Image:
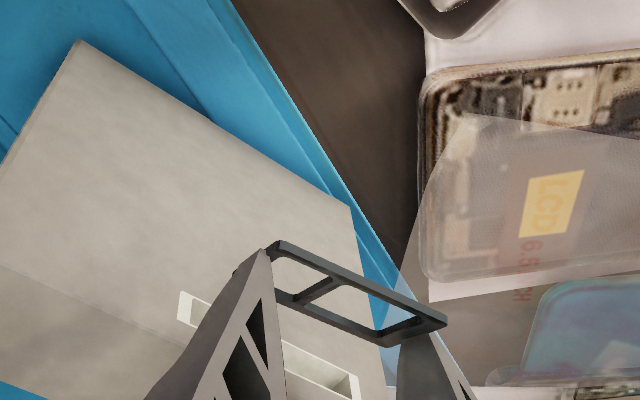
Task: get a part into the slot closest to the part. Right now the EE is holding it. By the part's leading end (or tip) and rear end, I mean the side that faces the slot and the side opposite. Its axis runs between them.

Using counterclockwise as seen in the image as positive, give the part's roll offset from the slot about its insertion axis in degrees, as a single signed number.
5

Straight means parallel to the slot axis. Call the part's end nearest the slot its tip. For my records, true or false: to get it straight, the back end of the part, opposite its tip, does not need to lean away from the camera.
False

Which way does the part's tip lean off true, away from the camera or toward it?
Away

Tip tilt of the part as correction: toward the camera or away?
As correction, the tip should be tilted 20° toward the camera.

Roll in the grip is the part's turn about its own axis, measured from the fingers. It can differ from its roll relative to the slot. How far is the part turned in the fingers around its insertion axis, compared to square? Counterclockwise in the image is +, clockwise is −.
-2°

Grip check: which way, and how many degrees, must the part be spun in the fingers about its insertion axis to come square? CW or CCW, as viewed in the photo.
CCW 2°

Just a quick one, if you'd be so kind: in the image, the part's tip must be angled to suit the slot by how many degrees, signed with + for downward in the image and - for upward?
+12°

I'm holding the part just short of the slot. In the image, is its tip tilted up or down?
Up

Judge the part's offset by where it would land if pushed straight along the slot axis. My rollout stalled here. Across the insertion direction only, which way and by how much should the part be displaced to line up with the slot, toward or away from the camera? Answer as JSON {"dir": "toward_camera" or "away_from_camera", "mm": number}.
{"dir": "away_from_camera", "mm": 12.3}

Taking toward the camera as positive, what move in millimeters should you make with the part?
-12.3 mm

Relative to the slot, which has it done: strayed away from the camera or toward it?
toward
